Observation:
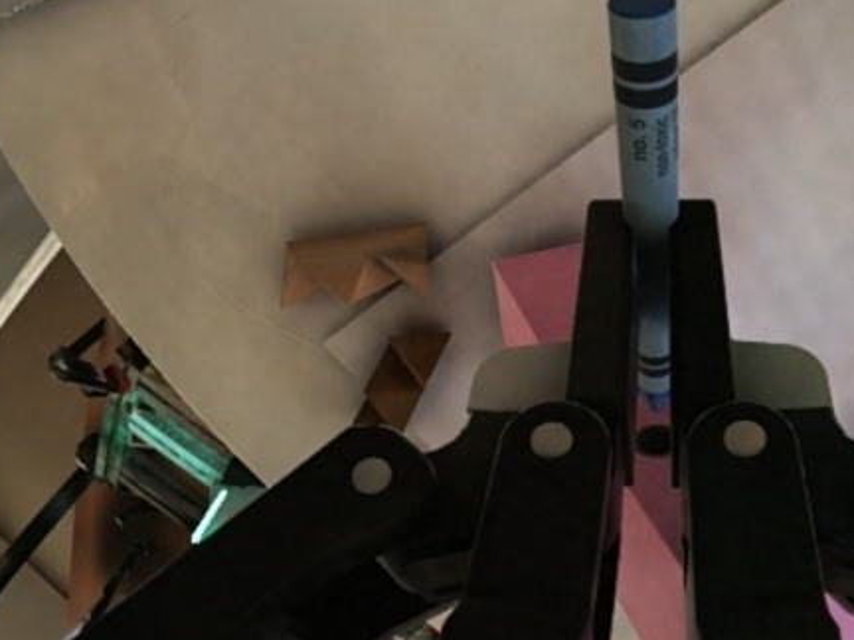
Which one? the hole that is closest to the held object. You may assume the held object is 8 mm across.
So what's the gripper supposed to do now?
Tilt the held object's rear end 21.2 deg away from the camera, pivoting on its leading end. Then slide it straight in.
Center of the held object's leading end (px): [657, 408]
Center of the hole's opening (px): [657, 440]
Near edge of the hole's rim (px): [657, 454]
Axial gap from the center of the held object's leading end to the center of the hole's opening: 9 mm
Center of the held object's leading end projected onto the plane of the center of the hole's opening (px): [658, 441]
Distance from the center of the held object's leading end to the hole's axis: 0 mm
